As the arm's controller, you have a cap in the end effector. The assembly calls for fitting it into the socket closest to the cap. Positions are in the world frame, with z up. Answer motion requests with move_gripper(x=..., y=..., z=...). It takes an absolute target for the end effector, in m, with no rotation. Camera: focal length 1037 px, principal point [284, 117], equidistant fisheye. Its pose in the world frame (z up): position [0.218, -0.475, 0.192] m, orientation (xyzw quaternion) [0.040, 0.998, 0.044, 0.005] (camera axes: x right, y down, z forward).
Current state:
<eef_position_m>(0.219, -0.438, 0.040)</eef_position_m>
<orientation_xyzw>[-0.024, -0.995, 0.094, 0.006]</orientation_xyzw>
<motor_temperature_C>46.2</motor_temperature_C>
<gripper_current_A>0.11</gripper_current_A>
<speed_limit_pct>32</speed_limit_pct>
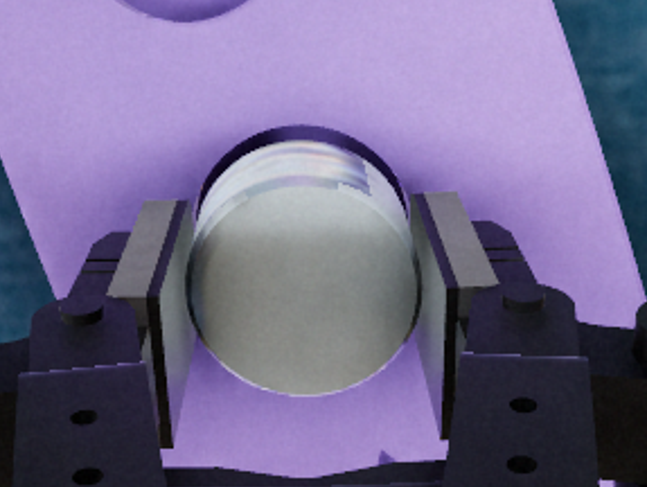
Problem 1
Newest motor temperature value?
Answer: 46.2 C
